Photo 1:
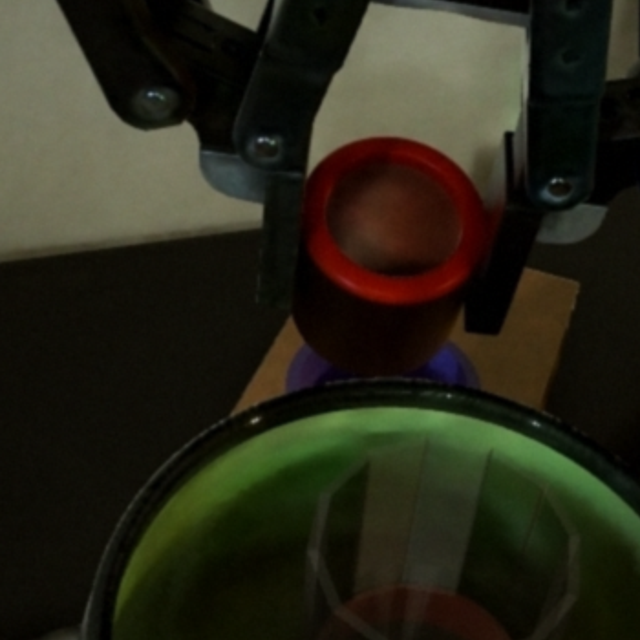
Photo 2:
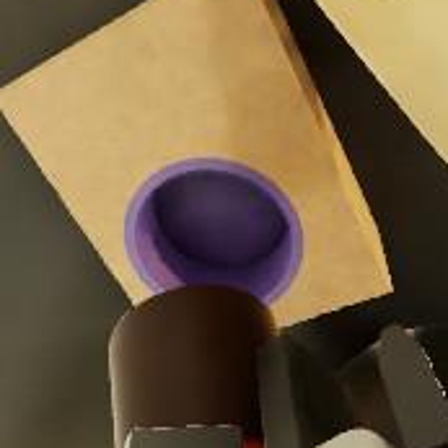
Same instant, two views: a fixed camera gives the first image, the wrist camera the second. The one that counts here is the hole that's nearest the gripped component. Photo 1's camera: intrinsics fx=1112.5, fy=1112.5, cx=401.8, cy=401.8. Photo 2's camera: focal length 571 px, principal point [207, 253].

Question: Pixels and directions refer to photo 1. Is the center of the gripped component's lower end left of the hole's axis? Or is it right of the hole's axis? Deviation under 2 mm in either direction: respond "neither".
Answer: Left

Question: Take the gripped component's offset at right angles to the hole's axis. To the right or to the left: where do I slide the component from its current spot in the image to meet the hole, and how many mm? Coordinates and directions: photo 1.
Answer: To the right, 5 mm

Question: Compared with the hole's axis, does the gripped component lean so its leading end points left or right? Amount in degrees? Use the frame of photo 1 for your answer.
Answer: Left, 5.1°

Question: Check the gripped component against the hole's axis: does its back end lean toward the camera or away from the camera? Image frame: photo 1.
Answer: Toward

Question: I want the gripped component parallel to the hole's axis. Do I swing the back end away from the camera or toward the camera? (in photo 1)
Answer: Away

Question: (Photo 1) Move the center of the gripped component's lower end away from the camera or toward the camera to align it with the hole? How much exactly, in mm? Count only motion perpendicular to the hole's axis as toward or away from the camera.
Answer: Away, 6 mm

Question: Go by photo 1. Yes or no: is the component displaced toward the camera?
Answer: Yes
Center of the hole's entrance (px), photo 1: [383, 385]
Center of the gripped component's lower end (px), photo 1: [373, 299]
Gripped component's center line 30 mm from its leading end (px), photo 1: [393, 230]
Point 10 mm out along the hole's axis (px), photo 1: [387, 357]
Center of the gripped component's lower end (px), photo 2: [194, 343]
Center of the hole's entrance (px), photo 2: [211, 244]
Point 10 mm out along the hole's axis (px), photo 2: [206, 263]
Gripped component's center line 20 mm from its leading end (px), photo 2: [209, 419]
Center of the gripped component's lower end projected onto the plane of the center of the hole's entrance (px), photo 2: [213, 268]
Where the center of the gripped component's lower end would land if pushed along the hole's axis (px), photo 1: [363, 400]

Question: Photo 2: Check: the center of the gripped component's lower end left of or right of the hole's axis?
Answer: Right

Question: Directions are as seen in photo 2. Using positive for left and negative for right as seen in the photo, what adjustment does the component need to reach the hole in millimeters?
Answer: +2 mm

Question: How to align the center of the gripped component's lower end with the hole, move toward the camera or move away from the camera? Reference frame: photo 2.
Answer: Toward

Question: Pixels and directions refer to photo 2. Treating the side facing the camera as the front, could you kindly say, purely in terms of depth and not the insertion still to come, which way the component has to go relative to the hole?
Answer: Toward the front
